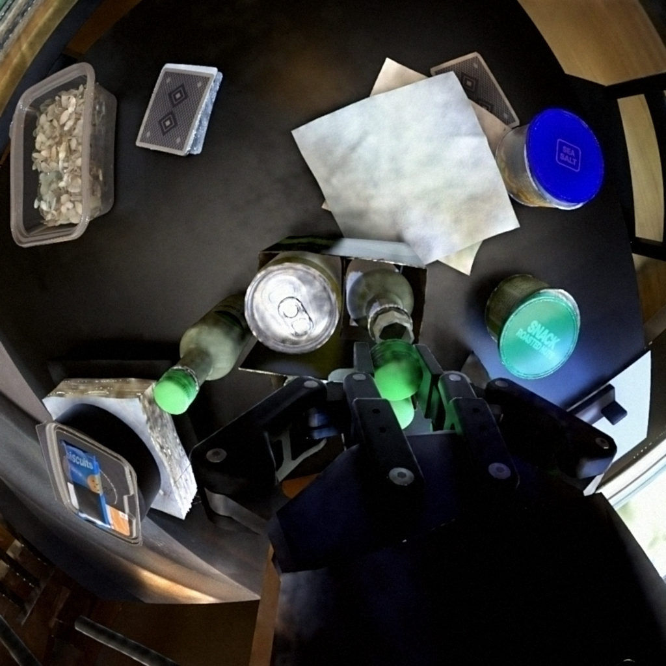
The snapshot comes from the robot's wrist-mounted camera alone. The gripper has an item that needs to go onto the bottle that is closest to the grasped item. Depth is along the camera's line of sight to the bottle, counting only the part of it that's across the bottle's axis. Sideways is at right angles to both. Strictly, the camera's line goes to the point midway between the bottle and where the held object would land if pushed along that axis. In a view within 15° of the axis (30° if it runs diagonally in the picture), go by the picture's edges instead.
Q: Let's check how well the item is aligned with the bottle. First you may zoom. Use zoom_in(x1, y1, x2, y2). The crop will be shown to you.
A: zoom_in(320, 290, 430, 400)
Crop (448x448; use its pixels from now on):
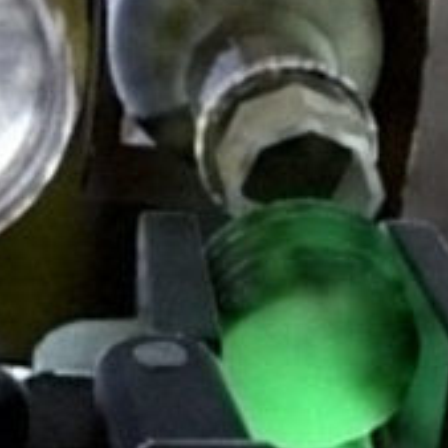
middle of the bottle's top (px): (305, 196)
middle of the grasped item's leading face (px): (293, 280)
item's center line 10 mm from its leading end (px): (304, 333)
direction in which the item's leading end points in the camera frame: [0.02, -0.55, 0.84]
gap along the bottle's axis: 13.7 mm
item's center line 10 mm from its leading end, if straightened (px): (305, 319)
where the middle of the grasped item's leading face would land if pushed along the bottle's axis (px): (279, 233)
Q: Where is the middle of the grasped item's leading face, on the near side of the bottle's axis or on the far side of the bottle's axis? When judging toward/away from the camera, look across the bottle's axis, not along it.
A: far side
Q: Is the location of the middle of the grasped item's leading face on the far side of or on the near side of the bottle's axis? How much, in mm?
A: far side, 3.8 mm
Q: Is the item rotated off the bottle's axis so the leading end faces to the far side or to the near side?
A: near side
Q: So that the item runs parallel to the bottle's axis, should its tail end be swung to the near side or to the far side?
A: near side
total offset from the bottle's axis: 6.1 mm
